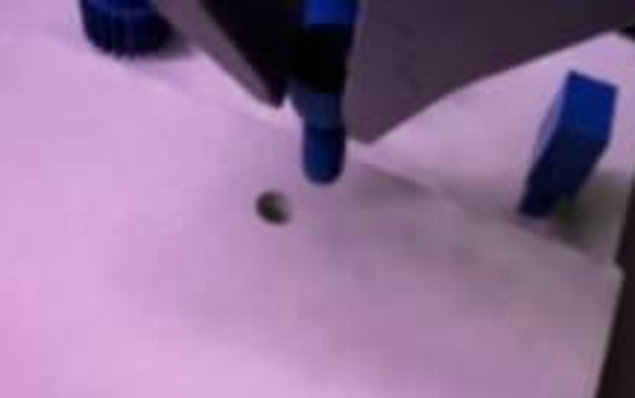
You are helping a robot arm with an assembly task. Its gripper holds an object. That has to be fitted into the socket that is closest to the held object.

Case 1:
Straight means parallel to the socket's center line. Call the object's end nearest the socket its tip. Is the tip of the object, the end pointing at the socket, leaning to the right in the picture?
Yes
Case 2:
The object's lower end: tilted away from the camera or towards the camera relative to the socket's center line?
Away
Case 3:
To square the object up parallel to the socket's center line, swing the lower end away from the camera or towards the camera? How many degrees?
Towards, 16°
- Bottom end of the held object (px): (322, 166)
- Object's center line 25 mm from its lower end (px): (328, 70)
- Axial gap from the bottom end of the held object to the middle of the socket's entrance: 11.1 mm
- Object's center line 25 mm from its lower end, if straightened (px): (345, 39)
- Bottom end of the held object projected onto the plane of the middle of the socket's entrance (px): (314, 209)
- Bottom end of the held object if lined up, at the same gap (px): (282, 163)
